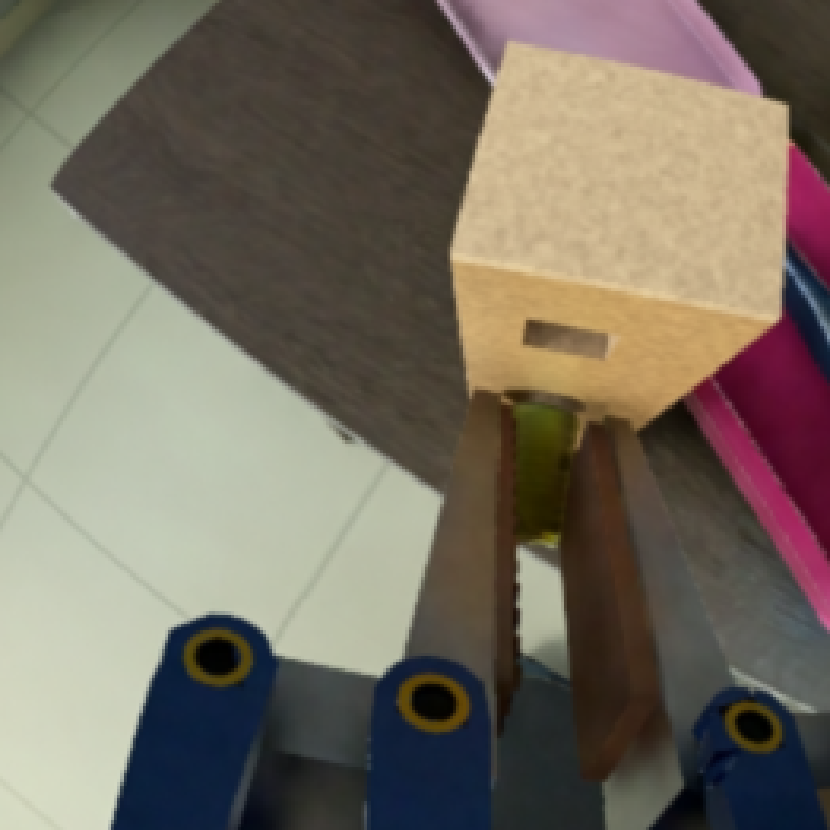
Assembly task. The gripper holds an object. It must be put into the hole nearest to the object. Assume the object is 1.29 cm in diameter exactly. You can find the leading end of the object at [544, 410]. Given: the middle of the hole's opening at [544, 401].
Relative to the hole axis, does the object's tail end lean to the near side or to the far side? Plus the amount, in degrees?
Near side, 1°
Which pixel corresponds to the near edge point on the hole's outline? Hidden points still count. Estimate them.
[546, 391]
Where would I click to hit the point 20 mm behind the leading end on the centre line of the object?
[525, 525]
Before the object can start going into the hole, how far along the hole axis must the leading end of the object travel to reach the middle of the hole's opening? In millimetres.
1.3 mm
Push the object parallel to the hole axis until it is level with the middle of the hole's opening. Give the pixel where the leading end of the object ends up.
[545, 403]
